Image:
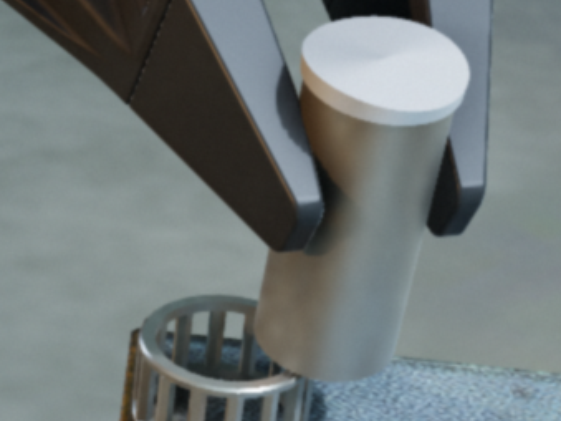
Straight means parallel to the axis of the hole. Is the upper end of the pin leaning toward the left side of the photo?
No

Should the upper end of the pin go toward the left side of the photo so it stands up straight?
Yes

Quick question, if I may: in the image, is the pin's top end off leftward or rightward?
It is off 3.5° rightward.

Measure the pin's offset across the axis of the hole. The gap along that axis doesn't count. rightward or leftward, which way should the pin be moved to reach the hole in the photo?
leftward

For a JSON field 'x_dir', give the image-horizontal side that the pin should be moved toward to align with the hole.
left

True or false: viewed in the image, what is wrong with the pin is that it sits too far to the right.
True

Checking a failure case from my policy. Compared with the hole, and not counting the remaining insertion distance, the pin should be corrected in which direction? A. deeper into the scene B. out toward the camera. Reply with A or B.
B

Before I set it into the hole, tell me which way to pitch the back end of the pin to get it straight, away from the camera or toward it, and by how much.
Away from the camera by 5.9°

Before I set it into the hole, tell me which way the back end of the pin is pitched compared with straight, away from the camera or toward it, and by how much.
Toward the camera by 5.9°
